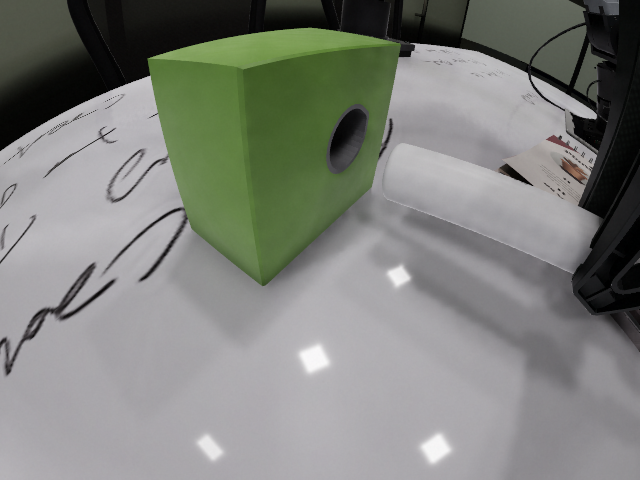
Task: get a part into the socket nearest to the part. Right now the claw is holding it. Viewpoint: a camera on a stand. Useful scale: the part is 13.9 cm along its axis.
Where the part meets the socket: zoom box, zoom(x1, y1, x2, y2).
zoom(260, 120, 560, 420)
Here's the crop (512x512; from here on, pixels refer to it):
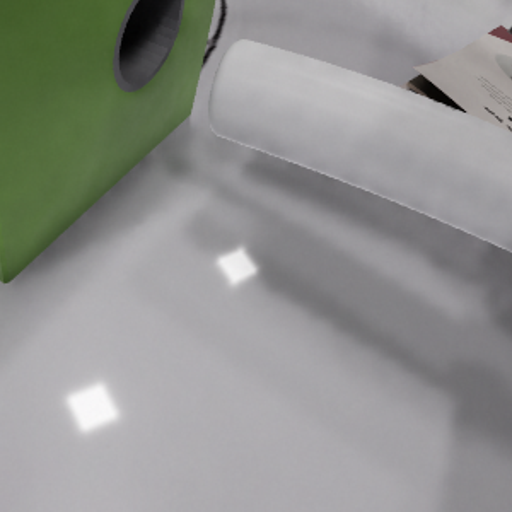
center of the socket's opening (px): [152, 31]
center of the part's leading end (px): [225, 85]
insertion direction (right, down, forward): [-0.80, -0.48, 0.36]
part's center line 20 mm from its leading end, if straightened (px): [332, 139]
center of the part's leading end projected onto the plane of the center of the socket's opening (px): [166, 59]
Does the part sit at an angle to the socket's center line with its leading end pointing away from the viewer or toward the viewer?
away
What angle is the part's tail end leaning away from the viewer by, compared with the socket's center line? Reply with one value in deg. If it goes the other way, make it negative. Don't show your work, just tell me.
-2
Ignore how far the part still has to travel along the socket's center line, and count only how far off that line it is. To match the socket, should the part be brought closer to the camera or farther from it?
Closer
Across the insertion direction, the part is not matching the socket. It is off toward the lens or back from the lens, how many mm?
Back from the lens, 9.7 mm.
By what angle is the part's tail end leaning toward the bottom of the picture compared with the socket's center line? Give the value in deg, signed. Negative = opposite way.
-8
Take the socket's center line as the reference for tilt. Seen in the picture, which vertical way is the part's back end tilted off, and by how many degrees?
Up, 8°
